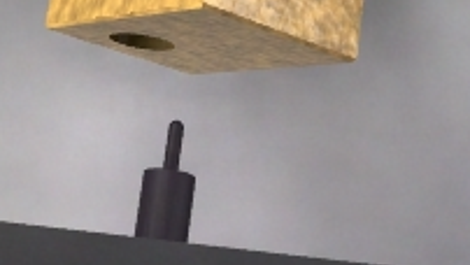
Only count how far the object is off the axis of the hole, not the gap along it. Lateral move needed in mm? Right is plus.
-6.9 mm

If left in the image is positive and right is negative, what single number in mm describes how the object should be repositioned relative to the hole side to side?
+6.9 mm

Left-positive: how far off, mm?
-6.9 mm

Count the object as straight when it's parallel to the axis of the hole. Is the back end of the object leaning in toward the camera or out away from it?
toward

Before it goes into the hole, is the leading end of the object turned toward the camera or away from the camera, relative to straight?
away
